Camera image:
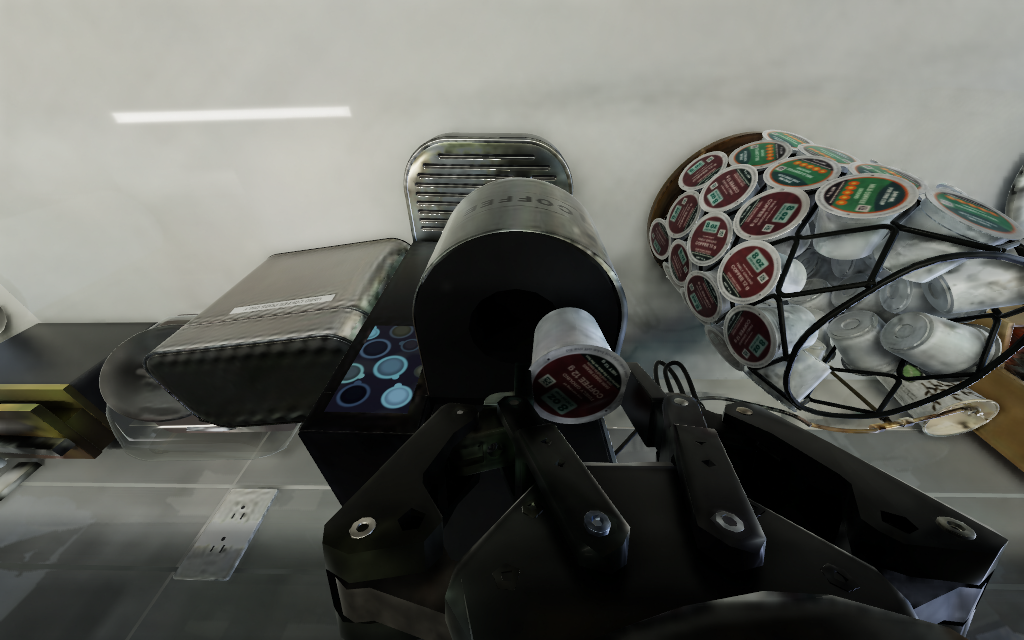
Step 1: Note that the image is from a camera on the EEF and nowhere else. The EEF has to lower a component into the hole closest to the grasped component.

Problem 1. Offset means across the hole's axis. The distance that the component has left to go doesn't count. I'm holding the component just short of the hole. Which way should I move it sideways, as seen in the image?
Left.
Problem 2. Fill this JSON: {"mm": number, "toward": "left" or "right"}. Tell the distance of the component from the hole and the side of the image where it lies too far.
{"mm": 28.7, "toward": "right"}
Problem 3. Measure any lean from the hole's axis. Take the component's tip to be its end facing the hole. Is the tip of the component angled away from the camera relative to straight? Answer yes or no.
yes
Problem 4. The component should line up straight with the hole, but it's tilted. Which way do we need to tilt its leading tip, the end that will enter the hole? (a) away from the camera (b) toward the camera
b
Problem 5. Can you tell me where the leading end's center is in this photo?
x=565, y=332
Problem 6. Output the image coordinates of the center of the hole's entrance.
x=515, y=329
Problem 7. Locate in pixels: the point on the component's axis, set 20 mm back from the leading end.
x=569, y=354
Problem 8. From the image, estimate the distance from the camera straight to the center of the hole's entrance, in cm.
20.2 cm
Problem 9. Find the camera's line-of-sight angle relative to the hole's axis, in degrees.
38°
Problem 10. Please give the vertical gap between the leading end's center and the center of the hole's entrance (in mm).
4.4 mm
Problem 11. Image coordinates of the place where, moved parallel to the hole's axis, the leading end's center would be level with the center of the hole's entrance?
x=564, y=327
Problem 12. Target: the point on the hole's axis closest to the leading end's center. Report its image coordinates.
x=515, y=333
